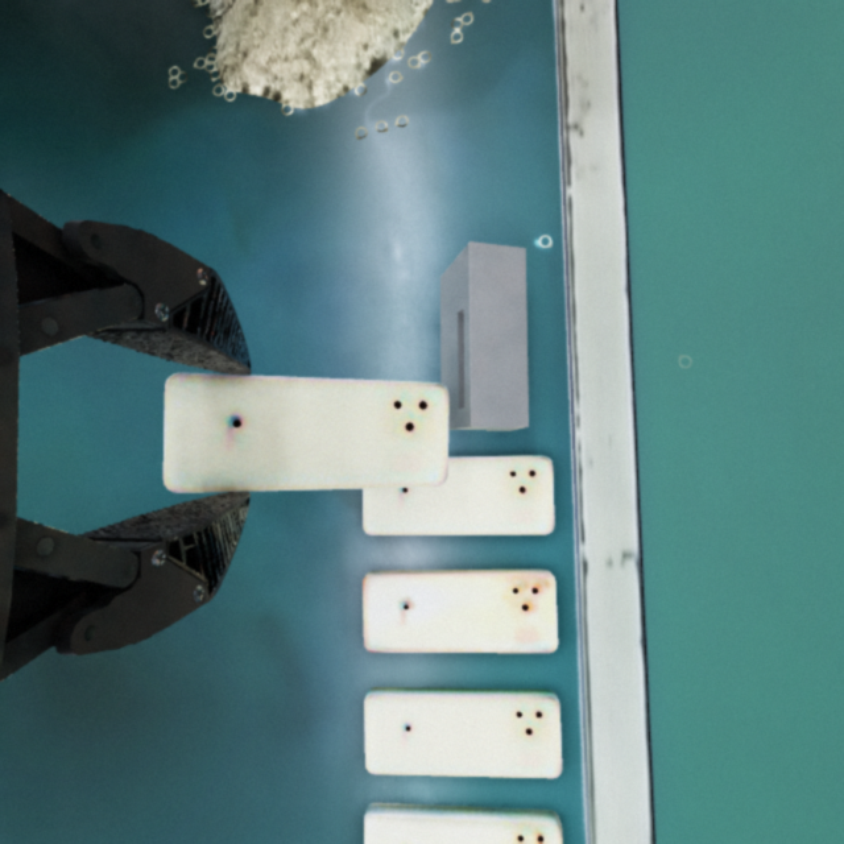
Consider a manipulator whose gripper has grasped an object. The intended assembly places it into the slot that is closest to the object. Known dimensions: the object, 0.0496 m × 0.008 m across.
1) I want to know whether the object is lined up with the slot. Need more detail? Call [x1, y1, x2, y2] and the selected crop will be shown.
[40, 230, 490, 680]
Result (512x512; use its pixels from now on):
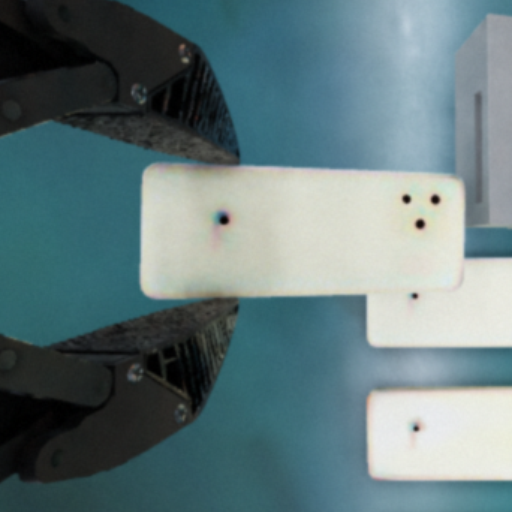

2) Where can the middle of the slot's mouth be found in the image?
(478, 147)

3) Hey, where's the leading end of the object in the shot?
(462, 232)

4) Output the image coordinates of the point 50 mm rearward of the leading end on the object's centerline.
(343, 232)

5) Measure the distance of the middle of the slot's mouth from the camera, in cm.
23.1 cm

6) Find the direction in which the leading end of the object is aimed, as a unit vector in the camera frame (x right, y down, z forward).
[0.97, 0.02, 0.26]

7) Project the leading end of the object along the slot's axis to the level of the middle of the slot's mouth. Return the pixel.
(486, 232)

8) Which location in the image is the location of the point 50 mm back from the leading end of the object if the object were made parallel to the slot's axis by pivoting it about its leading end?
(343, 233)

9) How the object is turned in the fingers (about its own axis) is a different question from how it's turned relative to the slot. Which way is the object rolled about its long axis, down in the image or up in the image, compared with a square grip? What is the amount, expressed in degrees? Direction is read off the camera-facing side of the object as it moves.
down, 0.7 degrees

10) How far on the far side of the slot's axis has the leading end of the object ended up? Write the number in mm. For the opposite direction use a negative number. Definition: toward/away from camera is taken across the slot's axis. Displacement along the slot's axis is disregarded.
-12

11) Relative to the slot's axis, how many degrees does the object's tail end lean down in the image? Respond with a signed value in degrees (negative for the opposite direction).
-0.6

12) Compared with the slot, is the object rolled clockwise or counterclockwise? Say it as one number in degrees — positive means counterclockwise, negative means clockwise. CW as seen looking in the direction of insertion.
-2.2
